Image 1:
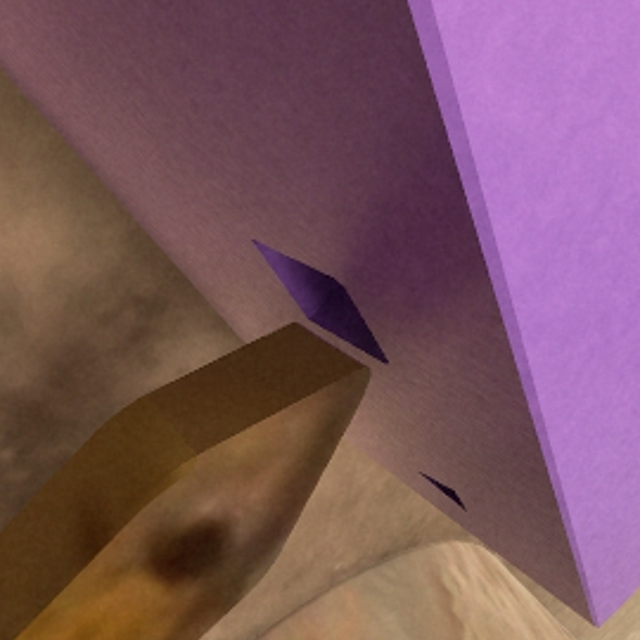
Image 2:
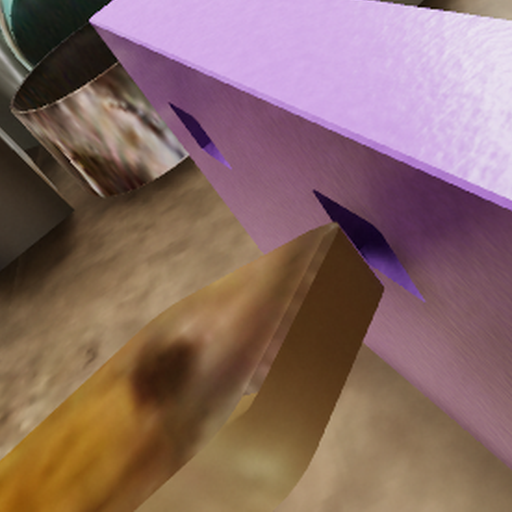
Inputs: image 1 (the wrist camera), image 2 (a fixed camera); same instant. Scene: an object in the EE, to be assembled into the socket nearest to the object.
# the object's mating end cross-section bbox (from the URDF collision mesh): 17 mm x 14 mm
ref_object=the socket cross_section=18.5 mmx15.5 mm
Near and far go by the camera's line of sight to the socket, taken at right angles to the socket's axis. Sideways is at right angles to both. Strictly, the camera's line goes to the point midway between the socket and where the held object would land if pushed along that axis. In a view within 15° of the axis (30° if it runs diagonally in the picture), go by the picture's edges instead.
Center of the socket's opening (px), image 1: (321, 303)
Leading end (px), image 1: (335, 346)
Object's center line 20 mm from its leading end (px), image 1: (225, 458)
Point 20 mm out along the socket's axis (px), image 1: (213, 421)
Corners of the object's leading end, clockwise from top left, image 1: (295, 316), (369, 363), (380, 378), (306, 330)
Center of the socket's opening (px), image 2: (365, 242)
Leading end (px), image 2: (359, 251)
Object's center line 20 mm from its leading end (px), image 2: (255, 352)
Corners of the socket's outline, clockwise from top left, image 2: (309, 186), (378, 227), (426, 303), (354, 254)
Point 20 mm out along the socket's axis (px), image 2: (263, 334)
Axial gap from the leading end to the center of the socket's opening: 2.6 mm
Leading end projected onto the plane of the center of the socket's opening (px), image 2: (372, 239)
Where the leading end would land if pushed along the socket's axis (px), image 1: (349, 330)

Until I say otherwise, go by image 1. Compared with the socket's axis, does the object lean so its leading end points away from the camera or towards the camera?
Towards

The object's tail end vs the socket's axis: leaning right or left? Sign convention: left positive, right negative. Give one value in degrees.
2

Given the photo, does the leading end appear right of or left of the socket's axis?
Right

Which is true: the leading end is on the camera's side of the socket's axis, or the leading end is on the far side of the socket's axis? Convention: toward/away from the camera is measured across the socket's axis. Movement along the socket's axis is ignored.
Far side

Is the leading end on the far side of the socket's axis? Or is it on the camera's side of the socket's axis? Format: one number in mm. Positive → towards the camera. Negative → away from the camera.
-1.5

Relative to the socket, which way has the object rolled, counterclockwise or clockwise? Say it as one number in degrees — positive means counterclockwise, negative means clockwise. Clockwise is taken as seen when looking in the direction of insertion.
1
